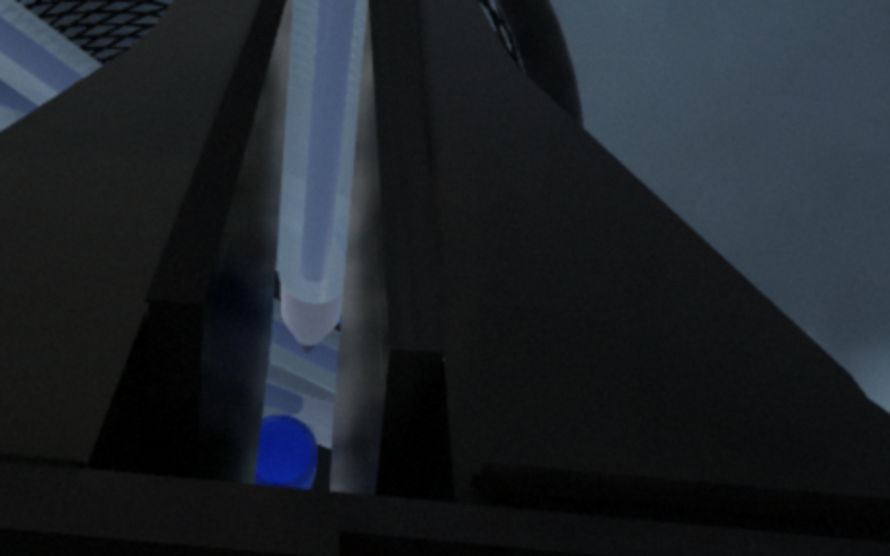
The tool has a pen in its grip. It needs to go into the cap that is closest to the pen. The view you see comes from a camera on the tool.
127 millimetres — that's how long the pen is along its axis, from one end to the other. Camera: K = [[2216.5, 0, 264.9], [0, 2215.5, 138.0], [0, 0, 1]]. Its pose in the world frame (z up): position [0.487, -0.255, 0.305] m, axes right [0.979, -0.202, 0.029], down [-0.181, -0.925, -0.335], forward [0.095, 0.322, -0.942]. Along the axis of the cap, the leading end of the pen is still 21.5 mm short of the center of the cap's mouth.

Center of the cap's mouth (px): [279, 452]
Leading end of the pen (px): [307, 350]
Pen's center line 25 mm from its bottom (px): [314, 268]
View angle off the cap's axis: 12°
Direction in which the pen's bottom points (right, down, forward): [-0.01, 0.42, 0.91]
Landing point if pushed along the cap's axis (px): [299, 393]

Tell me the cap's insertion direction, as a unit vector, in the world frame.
[0.00, 0.00, -1.00]

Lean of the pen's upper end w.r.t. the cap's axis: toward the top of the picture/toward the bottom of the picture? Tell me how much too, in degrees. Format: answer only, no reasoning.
5° up

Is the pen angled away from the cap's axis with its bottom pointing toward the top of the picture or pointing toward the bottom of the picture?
Down

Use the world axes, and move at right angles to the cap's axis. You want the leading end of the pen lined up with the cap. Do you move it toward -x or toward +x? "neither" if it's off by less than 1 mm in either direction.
-x

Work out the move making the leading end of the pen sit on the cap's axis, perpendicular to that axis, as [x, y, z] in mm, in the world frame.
[-3.8, -6.5, 0.0]

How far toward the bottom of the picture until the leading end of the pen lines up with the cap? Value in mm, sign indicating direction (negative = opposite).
7.2

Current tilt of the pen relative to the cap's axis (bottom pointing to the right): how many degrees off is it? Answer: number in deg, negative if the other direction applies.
1
